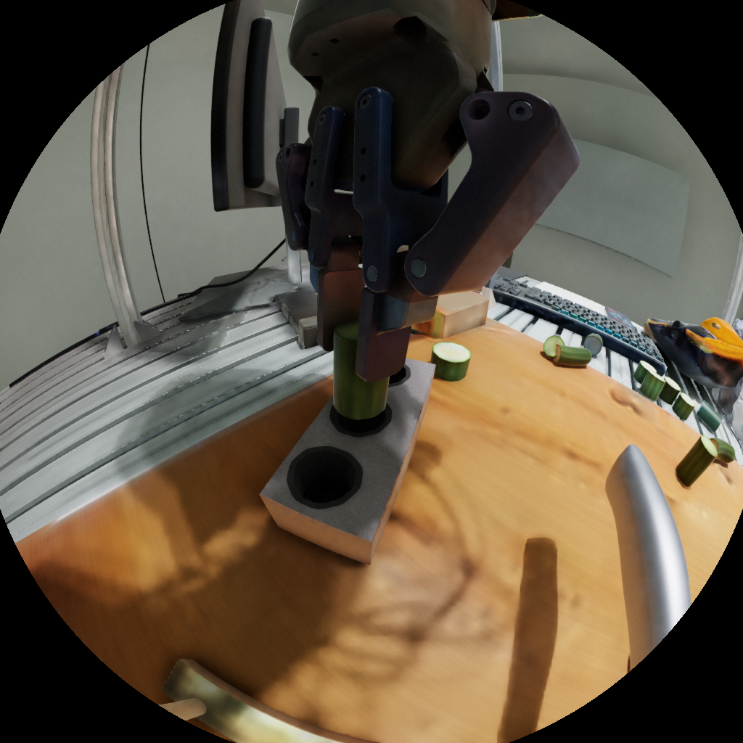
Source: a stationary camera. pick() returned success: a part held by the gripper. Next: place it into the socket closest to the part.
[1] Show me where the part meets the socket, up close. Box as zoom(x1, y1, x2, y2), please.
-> zoom(310, 350, 410, 450)
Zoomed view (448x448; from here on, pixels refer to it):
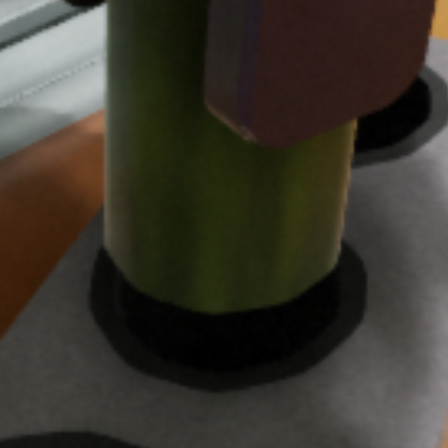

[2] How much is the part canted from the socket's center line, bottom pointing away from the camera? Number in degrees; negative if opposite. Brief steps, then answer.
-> If it were straight, the part would be seen about 49° from end-on
It's seen about 53° from end-on
Its rear end leans 53 - 49 = 4° away from the camera, so its bottom points towards the camera
Answer: -4

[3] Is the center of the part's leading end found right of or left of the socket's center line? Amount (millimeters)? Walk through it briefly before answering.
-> Bottom at x=221, y=234, socket at x=226, y=284
Gap along the axis ≈ 9.4 mm
Pushed straight in, it lands at x=221, y=293
Its miss has a component of 5.1 px left
Scale that way ≈ 8.35 px/mm
Offset = 5.1 / 8.35 = 0.6 mm
Answer: left, 0.6 mm
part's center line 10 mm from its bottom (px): x=226, y=161
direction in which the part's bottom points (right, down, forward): [-0.08, 0.86, 0.51]
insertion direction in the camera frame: [-0.03, 0.82, 0.57]
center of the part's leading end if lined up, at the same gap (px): x=226, y=225
